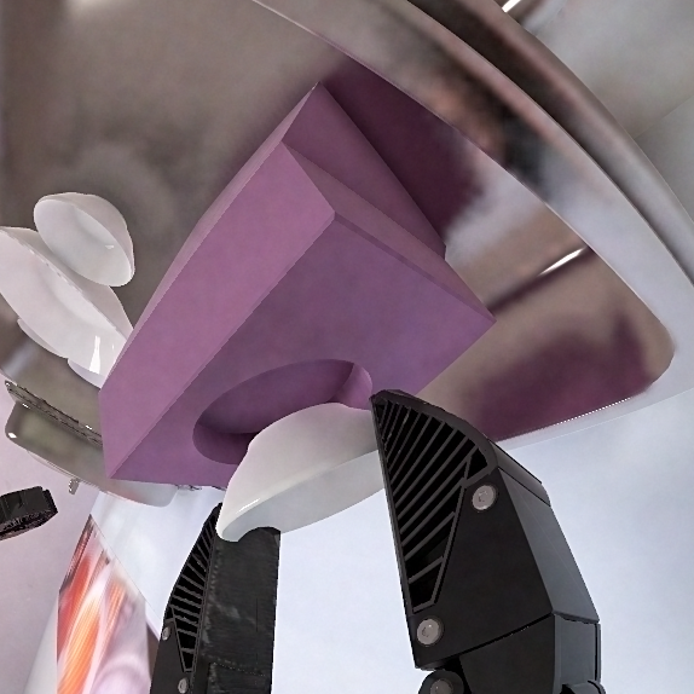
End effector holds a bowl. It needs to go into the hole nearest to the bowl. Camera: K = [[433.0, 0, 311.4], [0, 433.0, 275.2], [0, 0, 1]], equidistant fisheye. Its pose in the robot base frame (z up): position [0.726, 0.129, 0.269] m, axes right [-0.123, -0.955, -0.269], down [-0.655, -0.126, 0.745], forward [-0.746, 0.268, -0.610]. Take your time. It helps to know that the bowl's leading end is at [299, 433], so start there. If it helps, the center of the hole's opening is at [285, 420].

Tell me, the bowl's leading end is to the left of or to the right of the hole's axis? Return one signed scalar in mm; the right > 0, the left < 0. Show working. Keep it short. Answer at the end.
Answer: Leading end at [299, 433], hole at [285, 420]
Gap along the axis ≈ 6.7 mm
Pushed straight in, it lands at [292, 416]
Its miss has a component of 7.6 px to the right
Scale that way ≈ 3.0 px/mm
Offset = 7.6 / 3.0 = 2.5 mm
Answer: 2.5
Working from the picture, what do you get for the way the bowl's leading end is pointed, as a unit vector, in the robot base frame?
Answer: [0.04, 0.64, -0.77]
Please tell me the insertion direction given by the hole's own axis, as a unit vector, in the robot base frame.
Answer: [-0.05, 0.60, -0.80]
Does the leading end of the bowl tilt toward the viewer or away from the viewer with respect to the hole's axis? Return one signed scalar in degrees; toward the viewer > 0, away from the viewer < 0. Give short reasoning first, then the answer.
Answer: If it were straight, the bowl would be seen about 65° from end-on
It's seen about 70° from end-on
Its rear end leans 70 - 65 = 5° away from the viewer, so its leading end points toward the viewer
Answer: 5
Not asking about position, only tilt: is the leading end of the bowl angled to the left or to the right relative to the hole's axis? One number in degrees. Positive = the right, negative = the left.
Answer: -2
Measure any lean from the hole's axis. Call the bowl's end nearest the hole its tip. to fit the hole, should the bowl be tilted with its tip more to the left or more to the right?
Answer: right
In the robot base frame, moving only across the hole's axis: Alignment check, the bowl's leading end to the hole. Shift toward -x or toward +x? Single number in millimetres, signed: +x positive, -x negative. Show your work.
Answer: Move to the right ≈ -2.5 mm, along [-0.02, -0.80, -0.60]
Move away from the viewer ≈ 0.7 mm, along [-1.00, -0.02, 0.05]
x: -2.5 × -0.02 + 0.7 × -1.0 = -0.6 mm
Answer: -0.6
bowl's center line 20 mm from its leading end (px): [325, 487]
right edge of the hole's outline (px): [372, 385]
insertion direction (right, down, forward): [-0.36, -0.64, 0.68]
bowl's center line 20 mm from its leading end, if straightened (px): [322, 486]
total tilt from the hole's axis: 5°
